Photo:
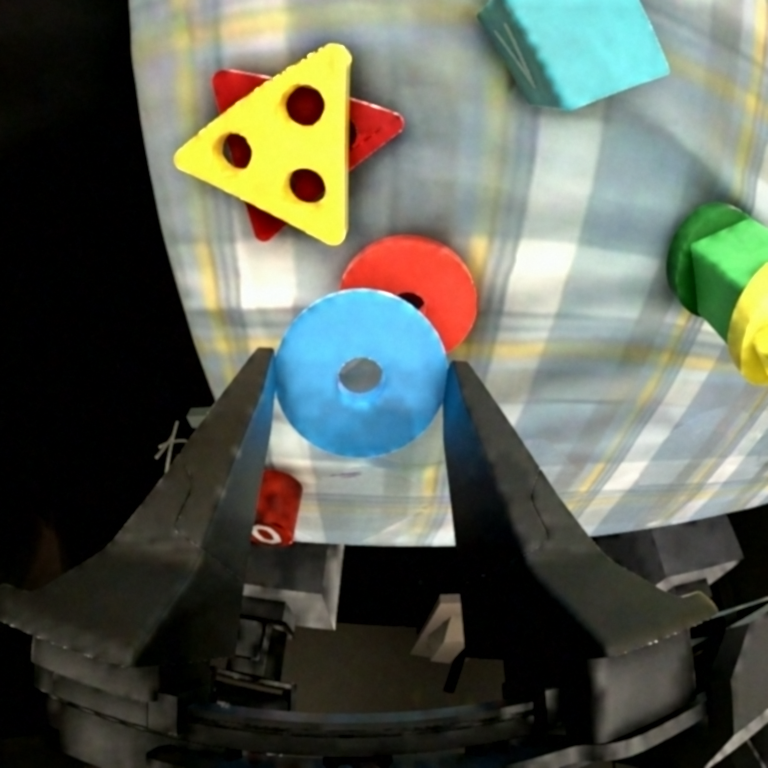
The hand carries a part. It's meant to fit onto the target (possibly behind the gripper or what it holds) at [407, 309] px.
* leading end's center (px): (360, 371)
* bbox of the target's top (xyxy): [337, 242, 477, 364]
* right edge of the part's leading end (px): (441, 375)
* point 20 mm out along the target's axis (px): (407, 345)
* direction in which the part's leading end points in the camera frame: [-0.09, -0.32, 0.94]
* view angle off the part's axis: 17°
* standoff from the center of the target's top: 27.0 mm
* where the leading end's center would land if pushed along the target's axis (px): (368, 318)
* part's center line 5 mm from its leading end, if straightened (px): (358, 384)
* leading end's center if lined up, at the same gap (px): (407, 361)
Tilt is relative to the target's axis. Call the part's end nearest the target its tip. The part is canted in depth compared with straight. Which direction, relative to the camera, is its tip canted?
Away from the camera
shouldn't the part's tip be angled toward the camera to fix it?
yes
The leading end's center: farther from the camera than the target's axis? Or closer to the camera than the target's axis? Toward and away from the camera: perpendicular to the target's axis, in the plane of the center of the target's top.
farther
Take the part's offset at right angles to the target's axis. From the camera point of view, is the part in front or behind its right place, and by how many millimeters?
Behind, 4.6 mm
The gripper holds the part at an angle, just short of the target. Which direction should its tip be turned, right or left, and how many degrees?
Right, 6 degrees
